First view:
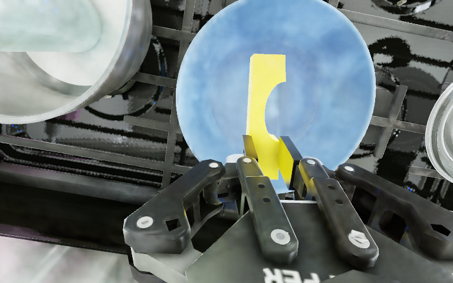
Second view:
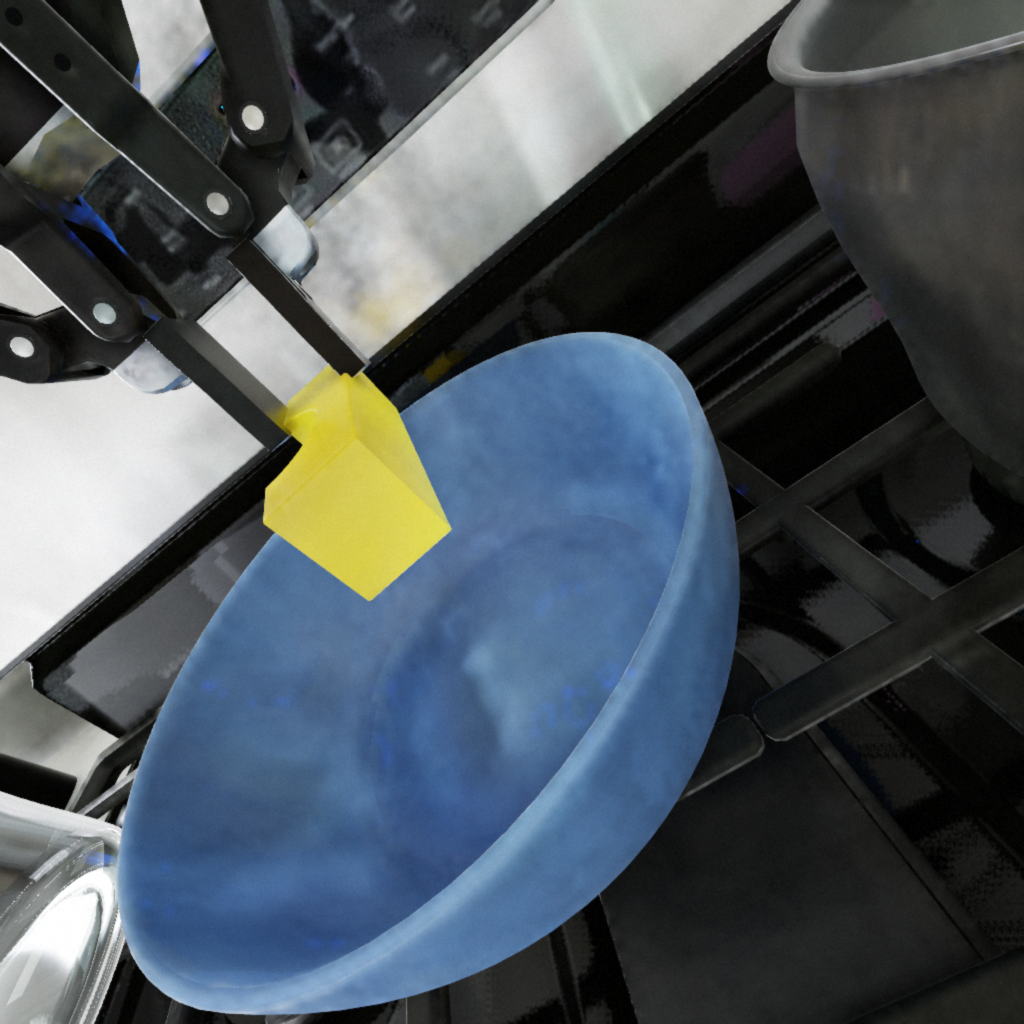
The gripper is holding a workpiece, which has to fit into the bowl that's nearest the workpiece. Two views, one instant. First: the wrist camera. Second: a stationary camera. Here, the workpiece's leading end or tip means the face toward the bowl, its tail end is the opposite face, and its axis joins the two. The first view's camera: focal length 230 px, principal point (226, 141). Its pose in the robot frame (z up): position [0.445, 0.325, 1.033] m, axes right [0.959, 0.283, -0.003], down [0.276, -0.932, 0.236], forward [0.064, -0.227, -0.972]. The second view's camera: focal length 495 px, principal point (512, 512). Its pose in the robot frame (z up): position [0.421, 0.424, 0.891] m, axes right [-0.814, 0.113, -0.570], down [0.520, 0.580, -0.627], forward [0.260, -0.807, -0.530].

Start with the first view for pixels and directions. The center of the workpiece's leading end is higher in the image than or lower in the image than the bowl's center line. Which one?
lower
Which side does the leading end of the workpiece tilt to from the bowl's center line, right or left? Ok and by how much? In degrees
0 degrees
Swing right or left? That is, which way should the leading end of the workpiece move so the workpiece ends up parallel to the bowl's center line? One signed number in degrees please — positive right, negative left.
0
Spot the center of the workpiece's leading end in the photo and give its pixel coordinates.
(261, 116)
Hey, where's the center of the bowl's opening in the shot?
(275, 102)
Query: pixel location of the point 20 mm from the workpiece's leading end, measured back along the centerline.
(265, 119)
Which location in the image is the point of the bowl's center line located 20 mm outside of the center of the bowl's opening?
(280, 104)
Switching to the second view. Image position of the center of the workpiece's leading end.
(384, 481)
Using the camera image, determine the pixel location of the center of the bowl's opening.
(378, 551)
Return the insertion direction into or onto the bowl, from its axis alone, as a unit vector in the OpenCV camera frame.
[0.57, 0.63, 0.53]
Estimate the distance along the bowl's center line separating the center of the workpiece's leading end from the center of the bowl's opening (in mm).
9 mm
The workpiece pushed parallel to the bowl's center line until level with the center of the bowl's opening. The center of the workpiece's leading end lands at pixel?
(407, 503)
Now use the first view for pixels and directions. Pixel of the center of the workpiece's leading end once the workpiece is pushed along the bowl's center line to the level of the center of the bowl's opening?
(259, 114)
